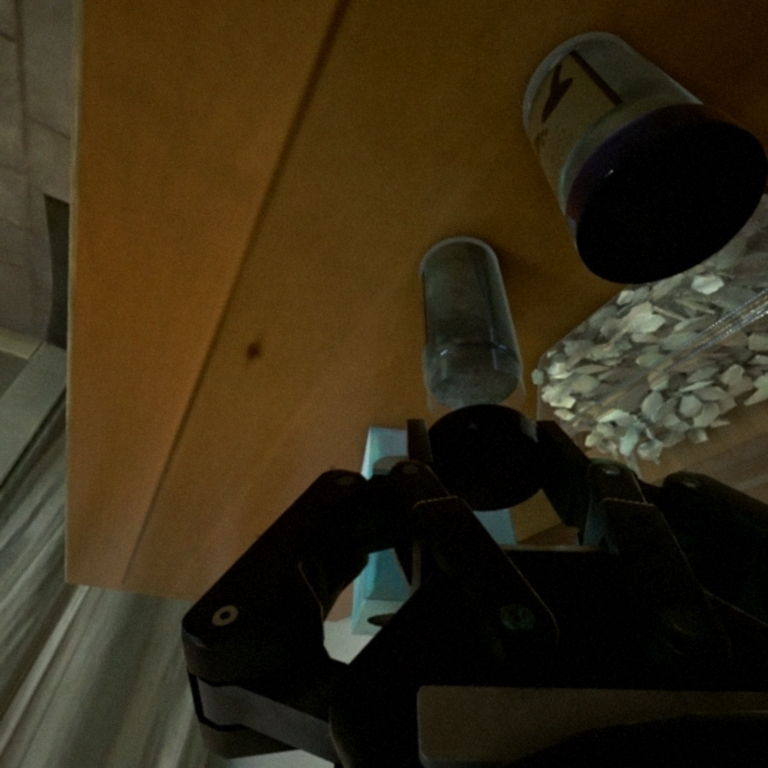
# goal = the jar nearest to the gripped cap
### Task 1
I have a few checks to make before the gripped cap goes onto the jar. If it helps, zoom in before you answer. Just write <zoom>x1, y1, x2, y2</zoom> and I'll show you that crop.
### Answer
<zoom>370, 340, 610, 580</zoom>
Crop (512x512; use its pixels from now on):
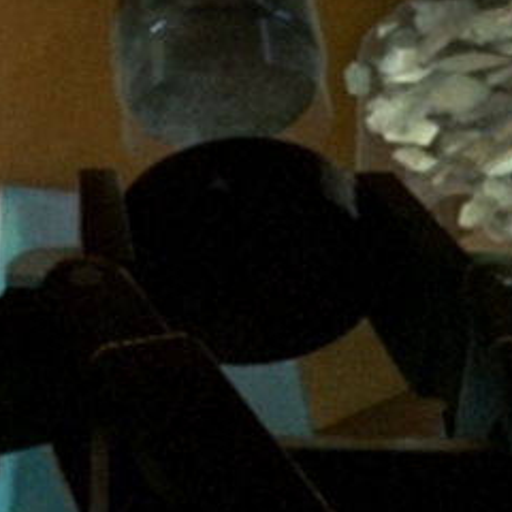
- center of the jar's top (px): [221, 96]
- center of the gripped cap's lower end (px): [237, 230]
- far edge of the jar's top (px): [228, 150]
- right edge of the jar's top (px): [317, 83]
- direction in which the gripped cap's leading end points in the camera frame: [0.07, -0.61, 0.79]
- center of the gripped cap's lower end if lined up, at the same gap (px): [239, 224]
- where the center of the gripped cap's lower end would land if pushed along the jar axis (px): [219, 103]
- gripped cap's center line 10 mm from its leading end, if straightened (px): [244, 280]

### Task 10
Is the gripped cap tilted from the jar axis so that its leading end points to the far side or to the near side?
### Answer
far side

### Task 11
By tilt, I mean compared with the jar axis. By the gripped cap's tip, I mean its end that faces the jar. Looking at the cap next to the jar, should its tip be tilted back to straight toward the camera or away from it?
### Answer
Its tip should be tilted back toward the camera.

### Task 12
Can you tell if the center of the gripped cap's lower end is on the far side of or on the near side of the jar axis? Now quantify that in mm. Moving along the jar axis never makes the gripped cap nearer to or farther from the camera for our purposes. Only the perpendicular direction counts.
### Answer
far side, 2.2 mm

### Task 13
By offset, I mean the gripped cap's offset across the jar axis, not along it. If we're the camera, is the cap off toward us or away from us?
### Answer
away from us
